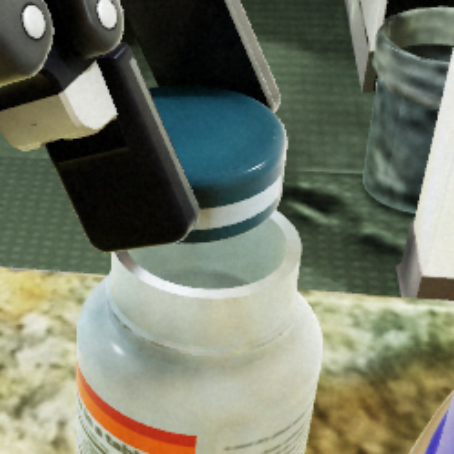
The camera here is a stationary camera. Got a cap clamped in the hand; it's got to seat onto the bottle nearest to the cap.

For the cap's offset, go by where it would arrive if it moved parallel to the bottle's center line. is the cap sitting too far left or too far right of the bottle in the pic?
too far left
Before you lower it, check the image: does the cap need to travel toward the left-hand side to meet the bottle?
No
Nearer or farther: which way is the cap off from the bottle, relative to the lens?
Farther
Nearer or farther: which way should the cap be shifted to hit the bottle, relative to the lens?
Nearer
